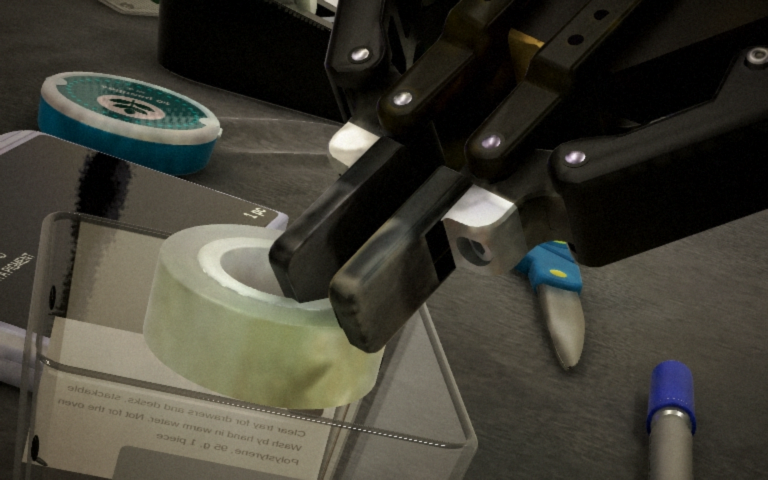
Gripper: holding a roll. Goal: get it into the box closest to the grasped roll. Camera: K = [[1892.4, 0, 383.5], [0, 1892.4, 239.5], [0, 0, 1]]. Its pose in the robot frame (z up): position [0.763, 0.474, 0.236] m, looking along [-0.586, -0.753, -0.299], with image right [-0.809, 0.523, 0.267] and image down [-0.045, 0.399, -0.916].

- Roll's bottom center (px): x=260, y=352
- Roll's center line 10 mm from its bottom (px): x=270, y=312
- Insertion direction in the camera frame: [-0.27, 0.92, 0.30]
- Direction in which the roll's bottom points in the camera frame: [-0.24, 0.91, 0.34]
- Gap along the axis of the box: 2.5 mm
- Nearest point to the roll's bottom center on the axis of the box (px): x=250, y=308
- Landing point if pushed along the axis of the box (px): x=257, y=362
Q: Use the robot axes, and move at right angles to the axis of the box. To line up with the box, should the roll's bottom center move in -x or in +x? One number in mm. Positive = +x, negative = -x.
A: -10.4
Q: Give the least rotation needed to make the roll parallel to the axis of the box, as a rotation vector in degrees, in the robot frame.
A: [1, -3, 0]
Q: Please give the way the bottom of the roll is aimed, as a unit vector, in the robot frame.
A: [-0.05, -0.02, -1.00]
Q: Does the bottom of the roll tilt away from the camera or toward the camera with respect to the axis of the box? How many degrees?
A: Away, 2.6°
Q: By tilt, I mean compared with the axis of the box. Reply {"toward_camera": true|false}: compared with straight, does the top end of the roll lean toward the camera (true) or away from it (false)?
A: {"toward_camera": true}
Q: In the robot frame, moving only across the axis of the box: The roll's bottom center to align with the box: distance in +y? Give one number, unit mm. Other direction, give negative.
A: -23.3
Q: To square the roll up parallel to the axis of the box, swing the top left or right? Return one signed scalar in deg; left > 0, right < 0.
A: -1.5
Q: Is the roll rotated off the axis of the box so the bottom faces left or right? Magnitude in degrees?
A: Right, 1.5°
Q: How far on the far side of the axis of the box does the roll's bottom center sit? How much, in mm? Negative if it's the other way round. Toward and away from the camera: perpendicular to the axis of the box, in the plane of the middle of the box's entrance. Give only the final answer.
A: -25.0
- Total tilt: 3.0°
